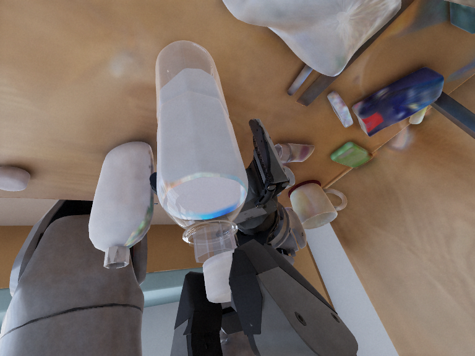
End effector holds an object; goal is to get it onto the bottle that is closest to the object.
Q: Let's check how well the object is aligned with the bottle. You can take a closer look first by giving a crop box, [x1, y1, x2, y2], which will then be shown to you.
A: [170, 190, 300, 320]
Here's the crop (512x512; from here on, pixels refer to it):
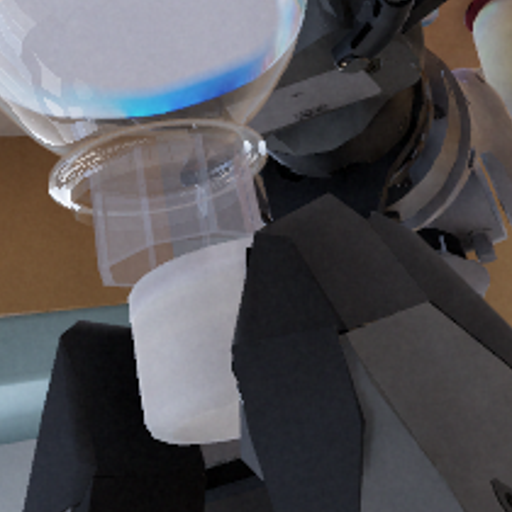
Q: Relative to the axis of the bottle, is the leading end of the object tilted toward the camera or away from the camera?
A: Away
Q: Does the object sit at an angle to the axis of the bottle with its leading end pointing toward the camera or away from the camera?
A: Away
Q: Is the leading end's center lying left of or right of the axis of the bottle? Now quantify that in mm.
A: Right, 6.8 mm
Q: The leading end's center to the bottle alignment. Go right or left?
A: Left
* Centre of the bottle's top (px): (183, 260)
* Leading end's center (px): (236, 277)
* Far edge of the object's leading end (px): (239, 308)
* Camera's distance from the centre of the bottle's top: 12.6 cm
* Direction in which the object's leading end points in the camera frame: [-0.21, -0.76, 0.61]
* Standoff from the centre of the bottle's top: 3.8 mm
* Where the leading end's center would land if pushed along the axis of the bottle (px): (231, 250)
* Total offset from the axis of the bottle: 6.8 mm
